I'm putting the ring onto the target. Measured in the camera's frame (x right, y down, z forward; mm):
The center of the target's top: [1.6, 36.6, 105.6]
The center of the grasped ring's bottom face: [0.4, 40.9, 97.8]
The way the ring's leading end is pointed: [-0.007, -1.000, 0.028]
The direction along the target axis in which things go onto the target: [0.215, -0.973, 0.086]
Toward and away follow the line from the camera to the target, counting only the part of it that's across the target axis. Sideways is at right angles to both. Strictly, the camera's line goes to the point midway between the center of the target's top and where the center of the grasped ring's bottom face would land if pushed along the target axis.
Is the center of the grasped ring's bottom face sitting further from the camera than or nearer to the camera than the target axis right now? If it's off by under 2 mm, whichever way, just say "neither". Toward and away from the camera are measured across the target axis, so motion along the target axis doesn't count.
nearer
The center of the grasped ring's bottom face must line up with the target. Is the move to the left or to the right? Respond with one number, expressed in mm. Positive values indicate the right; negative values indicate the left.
-0.4
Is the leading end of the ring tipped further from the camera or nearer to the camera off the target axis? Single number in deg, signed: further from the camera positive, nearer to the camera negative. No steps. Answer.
-4.4
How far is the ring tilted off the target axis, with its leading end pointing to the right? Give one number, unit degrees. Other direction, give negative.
-12.5
